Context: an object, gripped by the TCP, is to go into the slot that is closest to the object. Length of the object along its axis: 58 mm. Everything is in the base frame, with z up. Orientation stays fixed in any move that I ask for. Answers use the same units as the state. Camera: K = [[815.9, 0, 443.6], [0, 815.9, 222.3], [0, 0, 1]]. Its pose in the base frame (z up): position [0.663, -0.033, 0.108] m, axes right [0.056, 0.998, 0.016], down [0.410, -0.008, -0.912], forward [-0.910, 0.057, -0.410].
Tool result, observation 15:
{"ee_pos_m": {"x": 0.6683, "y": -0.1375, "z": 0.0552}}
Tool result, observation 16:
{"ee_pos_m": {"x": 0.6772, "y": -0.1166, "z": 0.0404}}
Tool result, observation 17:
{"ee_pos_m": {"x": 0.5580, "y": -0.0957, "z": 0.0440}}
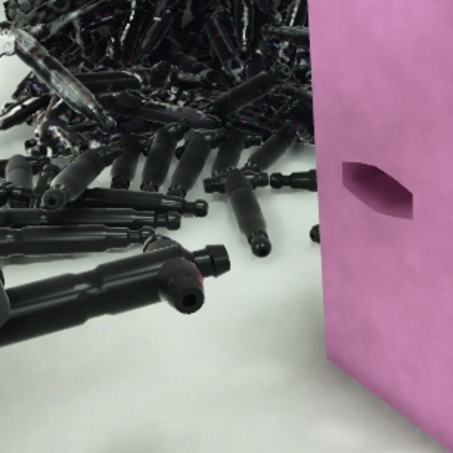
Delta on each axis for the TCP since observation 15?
{"x": -0.1103, "y": 0.0418, "z": -0.0112}
